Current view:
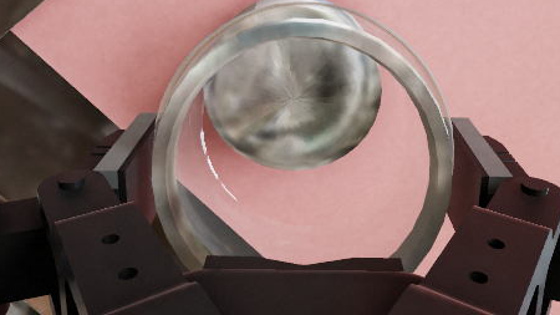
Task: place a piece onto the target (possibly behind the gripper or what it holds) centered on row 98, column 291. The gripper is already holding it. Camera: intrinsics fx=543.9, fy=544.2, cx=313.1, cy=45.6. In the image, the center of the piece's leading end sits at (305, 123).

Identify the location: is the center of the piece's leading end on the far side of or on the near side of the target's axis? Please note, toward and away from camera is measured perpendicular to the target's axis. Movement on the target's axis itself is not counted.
near side
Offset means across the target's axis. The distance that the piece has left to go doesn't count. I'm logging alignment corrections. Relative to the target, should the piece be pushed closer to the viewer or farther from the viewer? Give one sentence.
It should be pushed farther from the viewer.
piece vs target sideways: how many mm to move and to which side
6 mm, left
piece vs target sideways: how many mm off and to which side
6 mm, right
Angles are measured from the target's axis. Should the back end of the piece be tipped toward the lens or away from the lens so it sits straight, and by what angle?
Away from the lens, 18°
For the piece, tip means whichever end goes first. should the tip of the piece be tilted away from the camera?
no
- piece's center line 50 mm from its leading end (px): (303, 158)
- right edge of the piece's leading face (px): (413, 131)
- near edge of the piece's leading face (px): (314, 16)
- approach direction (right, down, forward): [0.00, -0.33, 0.95]
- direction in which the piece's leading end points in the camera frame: [0.00, -0.02, 1.00]
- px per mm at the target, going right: 2.6
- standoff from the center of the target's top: 28 mm
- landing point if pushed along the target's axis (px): (307, 90)
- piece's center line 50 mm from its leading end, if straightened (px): (302, 218)
